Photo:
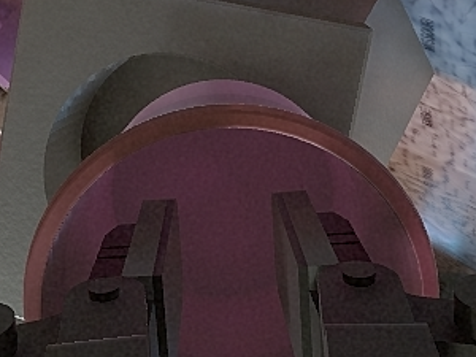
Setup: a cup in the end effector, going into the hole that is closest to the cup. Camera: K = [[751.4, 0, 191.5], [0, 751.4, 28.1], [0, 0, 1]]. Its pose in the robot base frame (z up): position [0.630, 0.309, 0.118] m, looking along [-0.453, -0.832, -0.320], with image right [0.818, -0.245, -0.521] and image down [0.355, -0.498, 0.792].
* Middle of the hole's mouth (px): (163, 178)

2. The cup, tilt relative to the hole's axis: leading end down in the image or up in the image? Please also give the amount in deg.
7° up
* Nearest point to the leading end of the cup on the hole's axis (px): (153, 191)
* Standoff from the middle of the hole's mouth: 12.6 mm
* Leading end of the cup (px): (221, 191)
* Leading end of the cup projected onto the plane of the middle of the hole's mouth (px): (228, 178)

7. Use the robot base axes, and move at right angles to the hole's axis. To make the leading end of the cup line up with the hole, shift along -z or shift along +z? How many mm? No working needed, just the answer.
8.1 mm +z

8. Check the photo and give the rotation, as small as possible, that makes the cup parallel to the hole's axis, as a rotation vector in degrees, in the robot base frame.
[-3, -4, 10]
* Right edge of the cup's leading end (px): (338, 190)

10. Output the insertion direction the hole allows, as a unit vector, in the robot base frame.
[-0.33, -0.84, -0.44]
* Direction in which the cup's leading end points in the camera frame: [0.01, -0.17, 0.99]

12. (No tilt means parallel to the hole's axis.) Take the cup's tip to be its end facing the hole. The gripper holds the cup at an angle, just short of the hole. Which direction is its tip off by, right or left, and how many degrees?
Left, 9 degrees

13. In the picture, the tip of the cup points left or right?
left

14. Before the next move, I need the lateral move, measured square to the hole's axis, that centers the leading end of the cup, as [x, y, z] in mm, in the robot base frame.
[-14.7, 1.5, 8.1]
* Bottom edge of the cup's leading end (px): (221, 299)
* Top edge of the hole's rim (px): (163, 52)
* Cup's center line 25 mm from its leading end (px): (225, 237)
